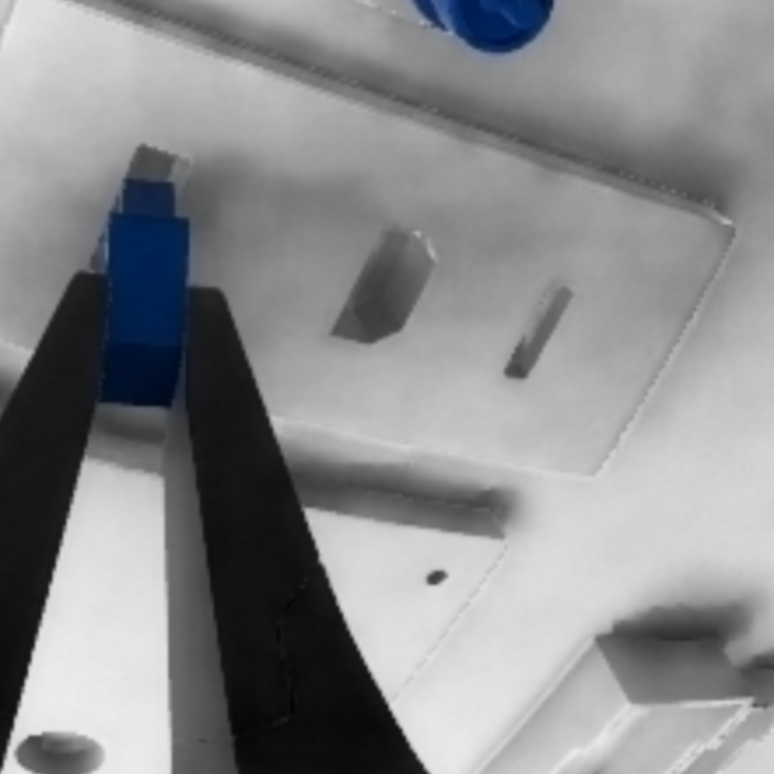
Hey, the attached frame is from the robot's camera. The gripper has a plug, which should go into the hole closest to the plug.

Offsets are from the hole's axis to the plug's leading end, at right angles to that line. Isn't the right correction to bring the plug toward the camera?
Yes
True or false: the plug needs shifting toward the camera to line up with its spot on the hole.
True
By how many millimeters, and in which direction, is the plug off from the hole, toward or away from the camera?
2 mm away from the camera
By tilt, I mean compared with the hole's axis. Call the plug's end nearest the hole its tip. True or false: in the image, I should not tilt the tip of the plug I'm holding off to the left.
False
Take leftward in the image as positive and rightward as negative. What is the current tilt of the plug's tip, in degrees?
-4°
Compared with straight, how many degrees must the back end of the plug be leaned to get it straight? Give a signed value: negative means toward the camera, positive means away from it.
-9°
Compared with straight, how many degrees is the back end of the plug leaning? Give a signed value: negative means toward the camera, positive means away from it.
+9°
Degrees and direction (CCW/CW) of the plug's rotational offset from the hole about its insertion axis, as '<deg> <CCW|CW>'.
15 CCW
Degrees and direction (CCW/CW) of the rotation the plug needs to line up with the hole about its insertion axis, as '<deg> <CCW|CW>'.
15 CW
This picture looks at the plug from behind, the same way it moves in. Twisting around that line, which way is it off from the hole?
Counterclockwise.
